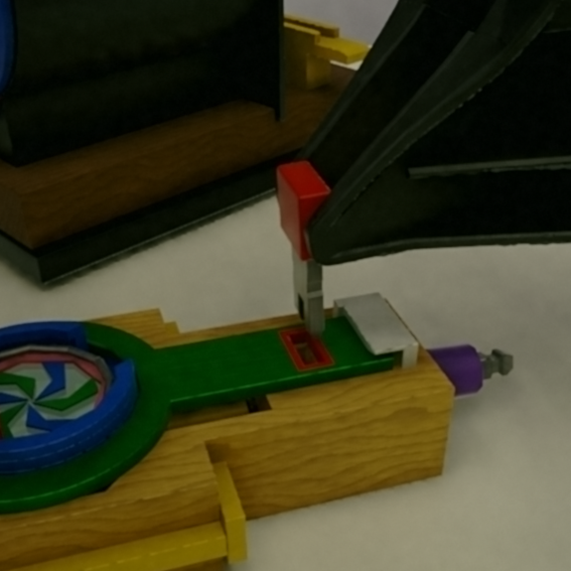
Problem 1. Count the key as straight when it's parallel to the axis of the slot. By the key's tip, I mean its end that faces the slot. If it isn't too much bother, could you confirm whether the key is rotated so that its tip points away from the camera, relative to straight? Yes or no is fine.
Yes
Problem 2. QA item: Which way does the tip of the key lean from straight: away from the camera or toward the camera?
The tip leans 2° away from the camera.
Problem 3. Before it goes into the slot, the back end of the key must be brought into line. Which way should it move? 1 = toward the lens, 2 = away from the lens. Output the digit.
2
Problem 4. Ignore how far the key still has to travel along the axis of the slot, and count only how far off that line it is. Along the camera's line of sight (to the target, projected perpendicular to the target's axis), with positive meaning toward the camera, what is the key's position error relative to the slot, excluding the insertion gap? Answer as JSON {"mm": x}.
{"mm": -2.7}
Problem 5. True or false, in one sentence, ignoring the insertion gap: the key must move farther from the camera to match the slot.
False, it must not move farther from the camera.
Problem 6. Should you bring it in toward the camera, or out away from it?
In toward the camera
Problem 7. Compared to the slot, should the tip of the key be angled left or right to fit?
Left.
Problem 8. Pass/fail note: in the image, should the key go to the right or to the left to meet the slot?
To the left
